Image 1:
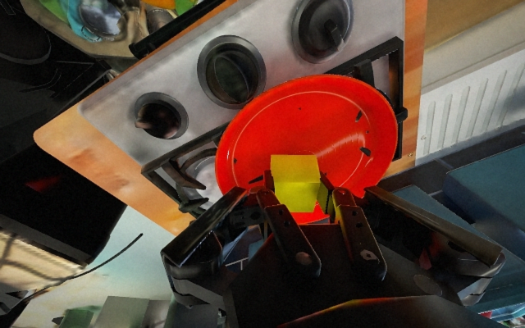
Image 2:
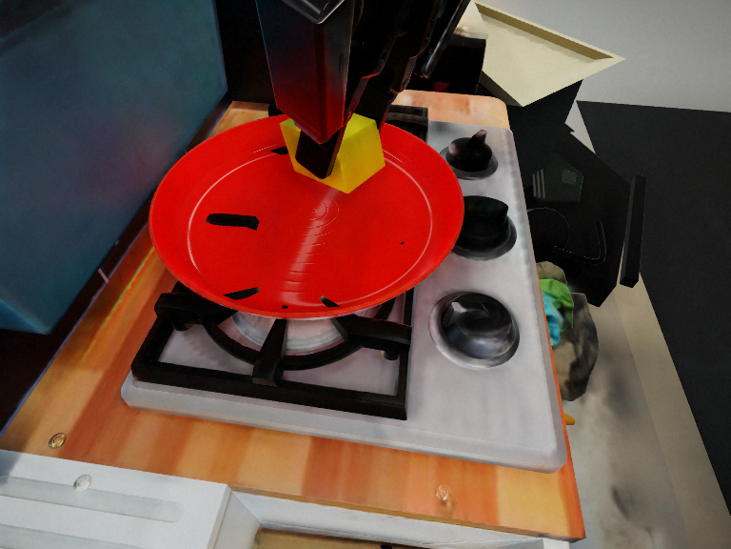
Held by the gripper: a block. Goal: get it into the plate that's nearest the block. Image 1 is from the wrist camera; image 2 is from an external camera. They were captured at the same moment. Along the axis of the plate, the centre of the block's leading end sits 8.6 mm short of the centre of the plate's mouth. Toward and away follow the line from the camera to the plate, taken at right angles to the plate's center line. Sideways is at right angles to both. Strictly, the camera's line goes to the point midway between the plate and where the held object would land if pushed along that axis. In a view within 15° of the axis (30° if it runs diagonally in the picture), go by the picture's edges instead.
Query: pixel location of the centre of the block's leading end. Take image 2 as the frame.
(340, 168)
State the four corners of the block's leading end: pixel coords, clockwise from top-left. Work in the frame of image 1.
(270, 154), (316, 154), (308, 186), (269, 186)
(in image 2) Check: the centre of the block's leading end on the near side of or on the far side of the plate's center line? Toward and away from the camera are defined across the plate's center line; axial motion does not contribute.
far side
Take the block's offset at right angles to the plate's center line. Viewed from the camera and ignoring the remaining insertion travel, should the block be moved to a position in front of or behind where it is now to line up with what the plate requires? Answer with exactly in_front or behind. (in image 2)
in_front
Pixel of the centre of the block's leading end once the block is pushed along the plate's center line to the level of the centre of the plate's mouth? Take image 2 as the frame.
(341, 180)
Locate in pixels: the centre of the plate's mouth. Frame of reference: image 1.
(306, 171)
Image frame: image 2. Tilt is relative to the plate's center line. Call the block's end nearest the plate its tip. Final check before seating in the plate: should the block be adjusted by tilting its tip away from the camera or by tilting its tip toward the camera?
It should be adjusted by tilting its tip 5° away from the camera.
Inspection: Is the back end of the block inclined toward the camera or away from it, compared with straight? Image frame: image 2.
The back end is inclined 5° away from the camera.
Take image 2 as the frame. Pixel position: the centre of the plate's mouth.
(310, 190)
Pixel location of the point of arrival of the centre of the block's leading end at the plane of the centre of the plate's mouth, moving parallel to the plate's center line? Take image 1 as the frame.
(289, 166)
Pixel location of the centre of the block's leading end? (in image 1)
(291, 171)
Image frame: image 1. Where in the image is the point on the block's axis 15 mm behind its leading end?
(293, 182)
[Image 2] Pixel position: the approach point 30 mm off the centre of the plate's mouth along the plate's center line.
(306, 146)
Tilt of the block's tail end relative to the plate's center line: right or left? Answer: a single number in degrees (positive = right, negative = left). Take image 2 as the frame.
3
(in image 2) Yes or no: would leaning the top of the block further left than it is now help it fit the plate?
yes
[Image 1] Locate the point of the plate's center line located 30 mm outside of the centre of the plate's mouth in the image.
(316, 192)
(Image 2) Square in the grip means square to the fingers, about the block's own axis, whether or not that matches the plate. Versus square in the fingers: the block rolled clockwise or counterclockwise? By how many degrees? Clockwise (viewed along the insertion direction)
clockwise, 1 degree
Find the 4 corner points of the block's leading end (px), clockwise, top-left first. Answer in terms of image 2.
(293, 170), (334, 145), (385, 165), (347, 194)
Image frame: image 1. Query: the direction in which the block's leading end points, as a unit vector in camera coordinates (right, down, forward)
[0.00, -0.62, 0.79]
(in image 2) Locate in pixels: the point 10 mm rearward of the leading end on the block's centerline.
(341, 152)
